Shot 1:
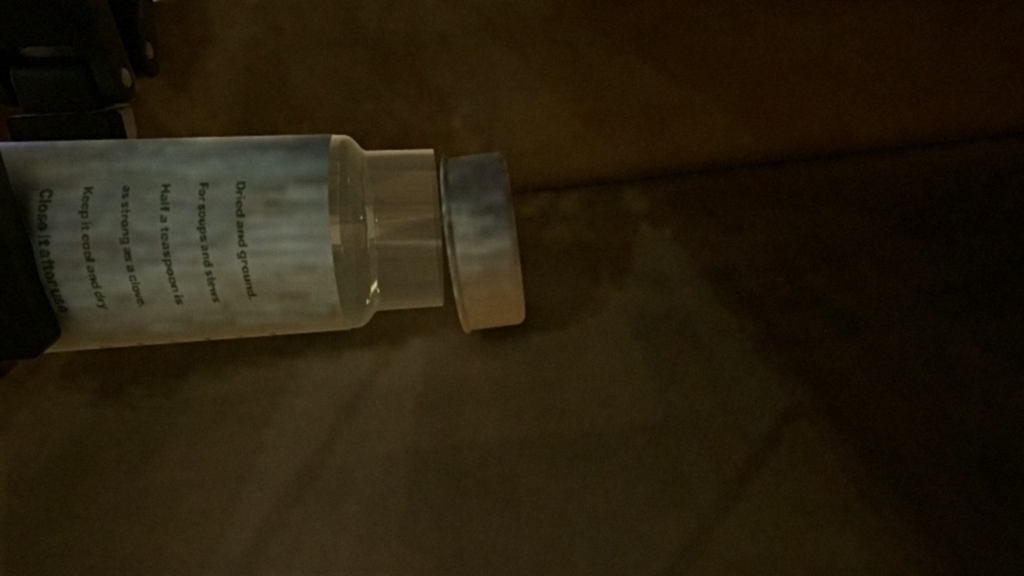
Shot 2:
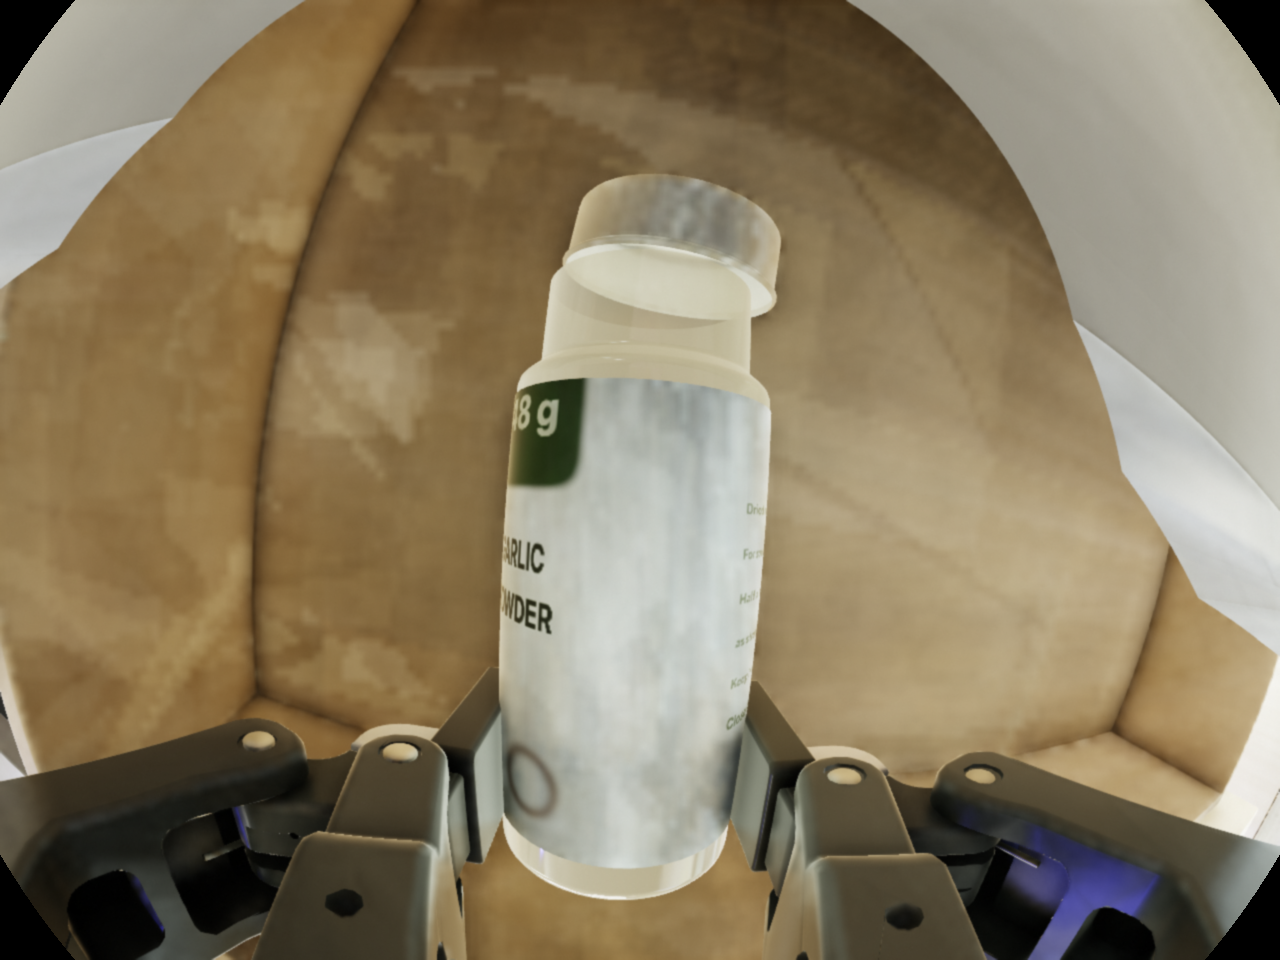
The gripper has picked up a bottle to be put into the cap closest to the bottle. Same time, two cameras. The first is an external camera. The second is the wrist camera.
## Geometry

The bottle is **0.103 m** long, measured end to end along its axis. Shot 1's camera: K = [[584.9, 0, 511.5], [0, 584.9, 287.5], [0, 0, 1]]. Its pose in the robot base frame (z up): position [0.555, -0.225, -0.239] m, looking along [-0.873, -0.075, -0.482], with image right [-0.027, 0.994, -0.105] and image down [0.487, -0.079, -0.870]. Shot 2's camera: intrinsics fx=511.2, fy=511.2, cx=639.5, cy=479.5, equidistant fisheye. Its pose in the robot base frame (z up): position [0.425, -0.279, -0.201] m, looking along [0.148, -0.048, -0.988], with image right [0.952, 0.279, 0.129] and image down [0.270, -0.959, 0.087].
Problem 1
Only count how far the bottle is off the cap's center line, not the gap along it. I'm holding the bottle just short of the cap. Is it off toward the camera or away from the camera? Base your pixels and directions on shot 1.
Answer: It's off away from the camera.
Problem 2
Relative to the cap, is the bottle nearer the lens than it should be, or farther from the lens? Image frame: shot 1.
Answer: Farther
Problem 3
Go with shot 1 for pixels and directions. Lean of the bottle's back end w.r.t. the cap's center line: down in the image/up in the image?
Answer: up
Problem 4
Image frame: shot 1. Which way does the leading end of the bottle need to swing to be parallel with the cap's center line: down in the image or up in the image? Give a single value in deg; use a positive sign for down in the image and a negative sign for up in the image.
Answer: -4
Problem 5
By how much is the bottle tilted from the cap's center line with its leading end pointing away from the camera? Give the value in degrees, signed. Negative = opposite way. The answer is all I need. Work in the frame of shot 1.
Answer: 8
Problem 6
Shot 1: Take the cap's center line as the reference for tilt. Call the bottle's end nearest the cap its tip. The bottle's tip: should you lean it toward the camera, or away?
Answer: toward
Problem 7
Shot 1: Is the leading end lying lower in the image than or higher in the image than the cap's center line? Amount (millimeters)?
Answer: higher, 4.4 mm
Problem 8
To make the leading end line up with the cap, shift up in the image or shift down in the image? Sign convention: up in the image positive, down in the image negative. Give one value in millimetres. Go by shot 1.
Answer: -4.4
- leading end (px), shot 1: [437, 228]
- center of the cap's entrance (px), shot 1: [455, 245]
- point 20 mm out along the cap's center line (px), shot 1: [369, 256]
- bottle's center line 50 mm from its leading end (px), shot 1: [206, 240]
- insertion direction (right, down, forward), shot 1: [0.99, -0.13, 0.01]
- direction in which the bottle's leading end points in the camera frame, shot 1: [0.99, -0.07, 0.16]
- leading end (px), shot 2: [650, 295]
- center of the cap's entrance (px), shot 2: [668, 285]
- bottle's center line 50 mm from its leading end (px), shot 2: [631, 579]
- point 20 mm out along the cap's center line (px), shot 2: [648, 387]
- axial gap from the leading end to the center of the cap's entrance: 3.8 mm
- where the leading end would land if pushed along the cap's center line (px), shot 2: [654, 276]
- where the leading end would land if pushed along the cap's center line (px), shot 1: [453, 226]
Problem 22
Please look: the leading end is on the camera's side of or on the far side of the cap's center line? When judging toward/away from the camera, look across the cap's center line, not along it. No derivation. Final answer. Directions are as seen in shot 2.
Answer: camera's side
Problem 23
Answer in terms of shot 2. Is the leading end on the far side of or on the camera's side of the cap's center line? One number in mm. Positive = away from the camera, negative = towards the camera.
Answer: -3.7
